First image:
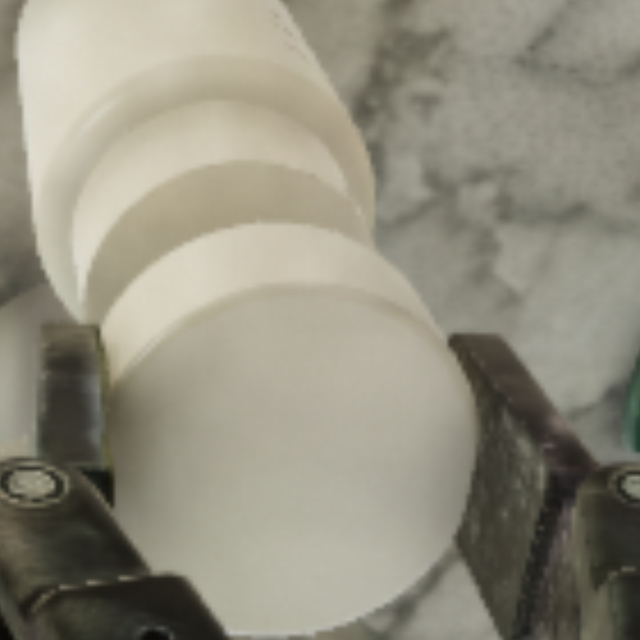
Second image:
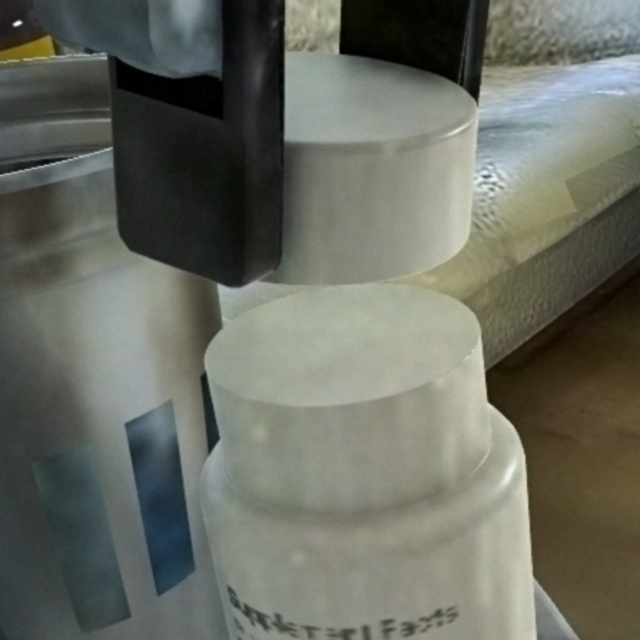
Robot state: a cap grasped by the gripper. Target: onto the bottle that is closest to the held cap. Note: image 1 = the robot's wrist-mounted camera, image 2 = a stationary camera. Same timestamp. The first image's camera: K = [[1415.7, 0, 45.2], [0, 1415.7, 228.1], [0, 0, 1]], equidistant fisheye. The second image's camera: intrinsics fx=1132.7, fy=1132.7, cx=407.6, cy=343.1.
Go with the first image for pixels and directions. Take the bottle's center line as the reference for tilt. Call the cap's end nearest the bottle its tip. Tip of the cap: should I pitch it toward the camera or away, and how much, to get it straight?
Toward, 9°

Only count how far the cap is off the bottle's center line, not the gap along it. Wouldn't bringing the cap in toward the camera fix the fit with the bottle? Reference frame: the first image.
Yes
